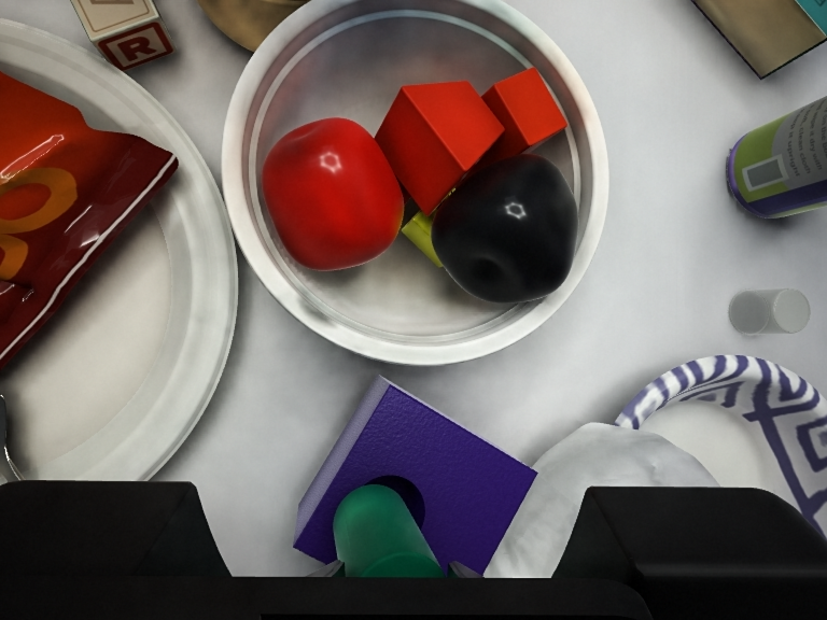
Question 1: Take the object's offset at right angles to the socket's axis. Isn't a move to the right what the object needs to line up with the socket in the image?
Yes

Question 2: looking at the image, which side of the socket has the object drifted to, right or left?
left

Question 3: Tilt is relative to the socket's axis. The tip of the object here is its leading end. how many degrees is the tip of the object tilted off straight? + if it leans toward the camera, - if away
+2°

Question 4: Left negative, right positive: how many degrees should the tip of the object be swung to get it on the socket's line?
2°
